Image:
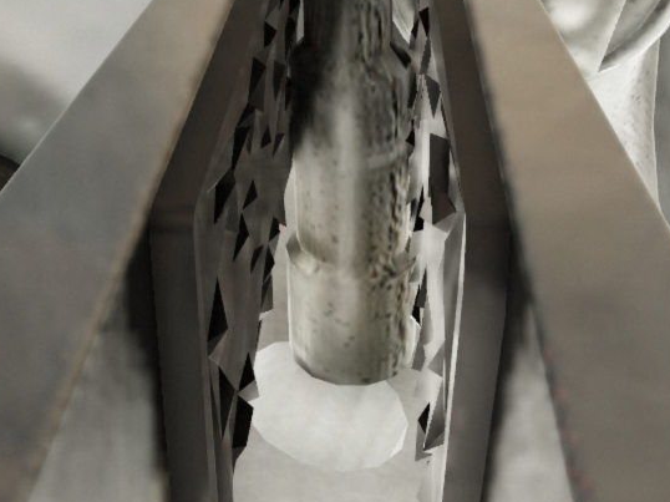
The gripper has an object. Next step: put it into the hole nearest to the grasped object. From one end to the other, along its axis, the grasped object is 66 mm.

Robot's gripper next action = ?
Swing the object's rear end 18° to the right and 6° away from the viewer, pivoting on its leading end. Move the object 4.5 mm toward the viewer. Then guide it straight in.

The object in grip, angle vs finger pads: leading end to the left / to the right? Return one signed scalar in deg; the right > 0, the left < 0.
1

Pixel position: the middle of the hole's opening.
x=324, y=402

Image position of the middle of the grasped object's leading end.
x=352, y=344

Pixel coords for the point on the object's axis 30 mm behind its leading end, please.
x=350, y=104

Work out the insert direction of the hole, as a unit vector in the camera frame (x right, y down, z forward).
[-0.33, 0.80, 0.50]

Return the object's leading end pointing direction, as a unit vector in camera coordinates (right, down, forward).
[0.00, 0.84, 0.55]

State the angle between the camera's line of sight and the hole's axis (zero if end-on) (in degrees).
47°

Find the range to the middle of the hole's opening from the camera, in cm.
10.7 cm

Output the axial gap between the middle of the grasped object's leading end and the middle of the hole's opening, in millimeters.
5.1 mm

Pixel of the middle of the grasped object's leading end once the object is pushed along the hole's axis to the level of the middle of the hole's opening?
x=337, y=377

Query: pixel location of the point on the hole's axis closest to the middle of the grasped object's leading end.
x=339, y=368
